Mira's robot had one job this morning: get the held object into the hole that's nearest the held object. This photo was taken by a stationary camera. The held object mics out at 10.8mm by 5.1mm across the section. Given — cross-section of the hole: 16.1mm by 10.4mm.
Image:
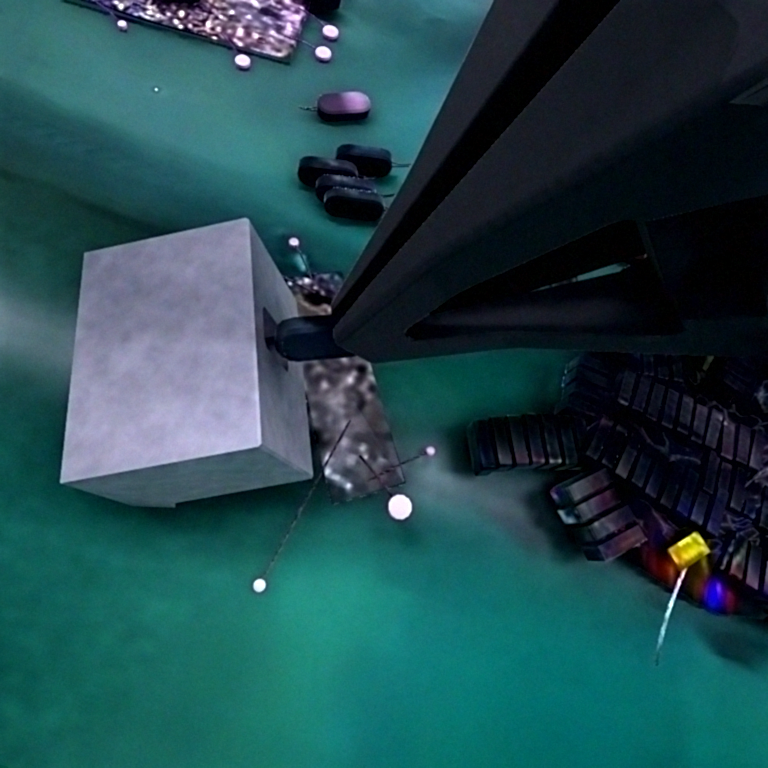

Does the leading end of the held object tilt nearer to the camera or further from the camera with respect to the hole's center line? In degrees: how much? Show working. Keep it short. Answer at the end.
Leading end at (275, 341)
10 mm back along its center line: (320, 338)
If it were straight, that would be at (318, 333)
The difference has a component of 1.3 px further from the camera
At about 0.79 px/mm, that's 1.3 / 0.79 = 1.6 mm
Its back end leans asin(1.6 / 10) = 9° that way, so its leading end points nearer to the camera
Answer: Nearer, 9°
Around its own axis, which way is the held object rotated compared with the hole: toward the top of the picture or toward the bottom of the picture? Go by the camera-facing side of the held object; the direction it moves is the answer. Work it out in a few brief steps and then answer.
Across its leading end, its midline runs from (275, 350) to (275, 333)
Matched to the hole, that would run from (275, 351) to (274, 331)
So it's rolled about 16° toward the top of the picture
Answer: Up
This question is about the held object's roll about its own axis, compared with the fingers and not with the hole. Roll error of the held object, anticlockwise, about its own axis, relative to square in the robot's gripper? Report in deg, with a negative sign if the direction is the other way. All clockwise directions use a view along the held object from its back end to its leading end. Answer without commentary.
-10
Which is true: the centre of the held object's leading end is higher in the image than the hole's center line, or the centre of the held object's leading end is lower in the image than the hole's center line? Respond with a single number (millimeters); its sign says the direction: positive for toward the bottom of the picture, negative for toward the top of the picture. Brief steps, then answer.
Leading end at (275, 341), hole at (276, 340)
Gap along the axis ≈ 0.4 mm
Pushed straight in, it lands at (273, 342)
Its miss has a component of 1.0 px toward the bottom of the picture
Scale that way ≈ 4.44 px/mm
Offset = 1.0 / 4.44 = 0.2 mm
Answer: 0.2
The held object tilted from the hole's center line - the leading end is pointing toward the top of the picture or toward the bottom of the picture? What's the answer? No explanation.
Up
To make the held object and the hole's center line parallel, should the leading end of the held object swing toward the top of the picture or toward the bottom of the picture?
Down
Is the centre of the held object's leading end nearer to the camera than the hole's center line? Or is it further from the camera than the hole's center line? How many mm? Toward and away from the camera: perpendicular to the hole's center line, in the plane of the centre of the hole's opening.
Nearer, 2.6 mm
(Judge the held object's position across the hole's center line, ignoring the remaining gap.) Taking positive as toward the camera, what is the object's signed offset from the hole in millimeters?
+2.6 mm
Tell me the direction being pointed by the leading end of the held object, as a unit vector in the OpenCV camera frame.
[-0.99, 0.09, -0.11]
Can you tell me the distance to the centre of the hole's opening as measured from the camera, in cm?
11.0 cm
